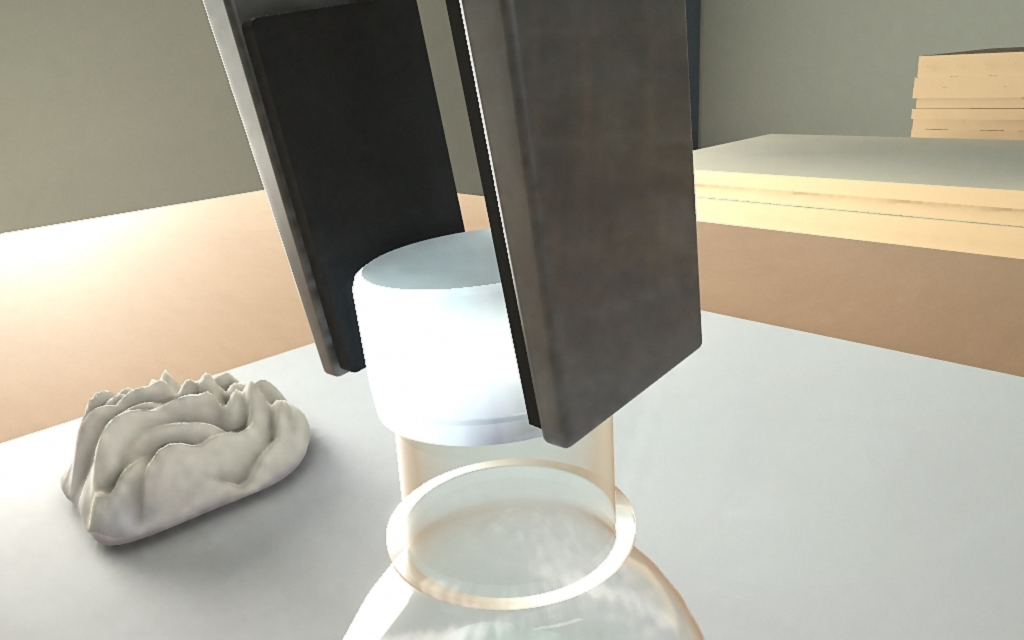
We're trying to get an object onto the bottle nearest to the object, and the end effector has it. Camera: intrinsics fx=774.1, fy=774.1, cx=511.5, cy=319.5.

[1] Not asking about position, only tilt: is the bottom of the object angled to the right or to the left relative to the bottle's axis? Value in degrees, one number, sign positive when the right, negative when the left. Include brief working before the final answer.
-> Bottom at [501, 386]
20 mm back along its center line: [483, 256]
If it were straight, that would be at [492, 255]
The difference has a component of 9.5 px to the left
At about 7.09 px/mm, that's 9.5 / 7.09 = 1.3 mm
Its top leans asin(1.3 / 20) = 4° that way, so its bottom points to the right
Answer: 4
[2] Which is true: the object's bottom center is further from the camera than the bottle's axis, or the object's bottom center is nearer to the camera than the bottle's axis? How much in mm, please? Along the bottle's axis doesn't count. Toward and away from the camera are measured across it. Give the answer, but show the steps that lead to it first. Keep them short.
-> Bottom at [501, 386], bottle at [502, 407]
Gap along the axis ≈ 3.5 mm
Pushed straight on, it lands at [502, 407]
Its miss has a component of 0.5 px further from the camera
Scale that way ≈ 2.82 px/mm
Offset = 0.5 / 2.82 = 0.2 mm
Answer: 0.2 mm further
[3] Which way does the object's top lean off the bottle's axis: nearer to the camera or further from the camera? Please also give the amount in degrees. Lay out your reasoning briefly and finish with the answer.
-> If it were straight, the object would be seen about 67° from end-on
It's seen about 67° from end-on
Its top leans 67 - 67 = 0°
Answer: 0 deg
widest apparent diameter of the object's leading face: 253 px
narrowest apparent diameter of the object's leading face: 100 px
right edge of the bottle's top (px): [611, 400]
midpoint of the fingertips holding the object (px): [499, 356]
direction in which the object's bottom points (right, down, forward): [0.12, 0.94, 0.31]
